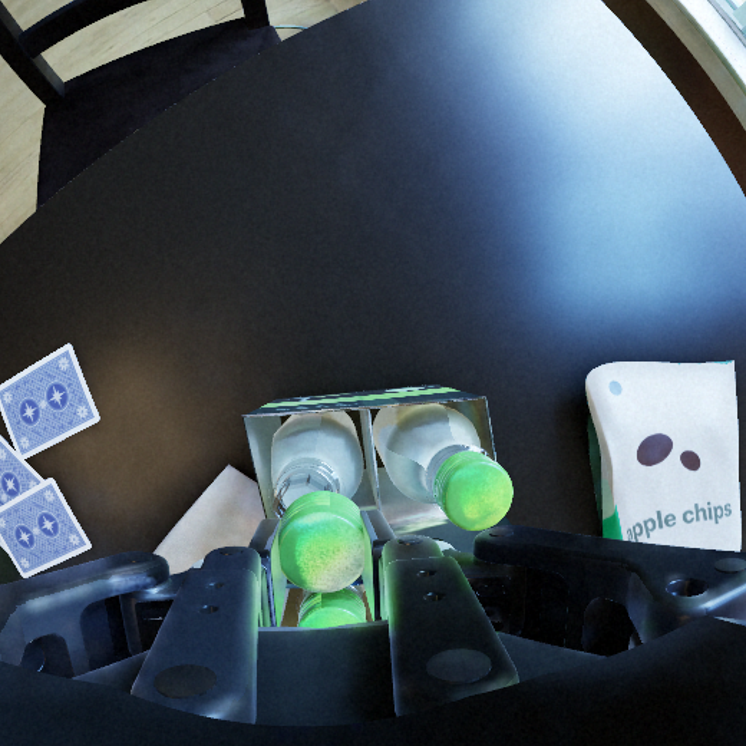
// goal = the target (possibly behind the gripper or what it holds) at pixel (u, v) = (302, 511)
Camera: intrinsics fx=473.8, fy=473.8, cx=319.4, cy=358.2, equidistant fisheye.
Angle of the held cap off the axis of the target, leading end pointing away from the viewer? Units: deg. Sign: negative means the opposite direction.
-3

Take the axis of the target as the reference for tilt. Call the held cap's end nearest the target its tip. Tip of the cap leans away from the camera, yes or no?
No
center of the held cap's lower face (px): (322, 530)
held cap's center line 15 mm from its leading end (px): (322, 551)
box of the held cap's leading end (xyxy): [280, 490, 365, 567]
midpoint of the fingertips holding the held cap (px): (322, 548)
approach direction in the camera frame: [0.04, 0.01, 1.00]
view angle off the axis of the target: 18°
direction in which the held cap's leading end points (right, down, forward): [0.02, -0.04, 1.00]
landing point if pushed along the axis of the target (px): (324, 514)
